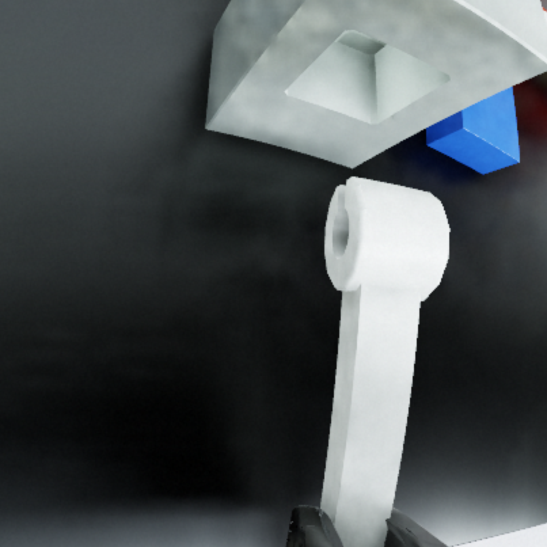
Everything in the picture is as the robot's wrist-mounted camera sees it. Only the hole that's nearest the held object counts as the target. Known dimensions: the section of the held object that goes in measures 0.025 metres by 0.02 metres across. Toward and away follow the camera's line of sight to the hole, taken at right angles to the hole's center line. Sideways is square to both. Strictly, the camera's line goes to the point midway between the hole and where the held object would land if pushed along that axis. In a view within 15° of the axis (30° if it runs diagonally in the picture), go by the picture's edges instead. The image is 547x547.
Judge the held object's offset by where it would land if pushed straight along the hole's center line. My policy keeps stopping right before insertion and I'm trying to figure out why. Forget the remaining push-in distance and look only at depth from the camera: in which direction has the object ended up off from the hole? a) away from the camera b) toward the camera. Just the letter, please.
a
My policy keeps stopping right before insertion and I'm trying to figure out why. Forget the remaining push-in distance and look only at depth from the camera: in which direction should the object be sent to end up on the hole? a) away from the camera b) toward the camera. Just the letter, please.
b
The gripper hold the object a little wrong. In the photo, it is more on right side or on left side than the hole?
Right side
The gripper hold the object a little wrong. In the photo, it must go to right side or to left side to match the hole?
Left side
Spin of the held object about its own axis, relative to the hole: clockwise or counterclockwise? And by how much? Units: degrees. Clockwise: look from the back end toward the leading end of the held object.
Counterclockwise, 13°
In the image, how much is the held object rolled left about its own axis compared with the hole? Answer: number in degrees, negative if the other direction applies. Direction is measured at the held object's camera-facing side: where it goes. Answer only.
13
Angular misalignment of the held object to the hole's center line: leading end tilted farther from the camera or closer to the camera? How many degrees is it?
Closer, 9°
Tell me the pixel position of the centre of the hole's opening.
[364, 82]
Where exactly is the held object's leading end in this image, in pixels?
[384, 187]
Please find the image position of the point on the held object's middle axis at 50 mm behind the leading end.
[369, 407]
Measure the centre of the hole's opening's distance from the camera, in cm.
12.5 cm
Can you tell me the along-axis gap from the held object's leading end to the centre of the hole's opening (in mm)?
24.0 mm
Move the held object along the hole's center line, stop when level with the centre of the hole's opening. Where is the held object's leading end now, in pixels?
[383, 100]
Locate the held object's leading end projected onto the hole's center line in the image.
[365, 172]
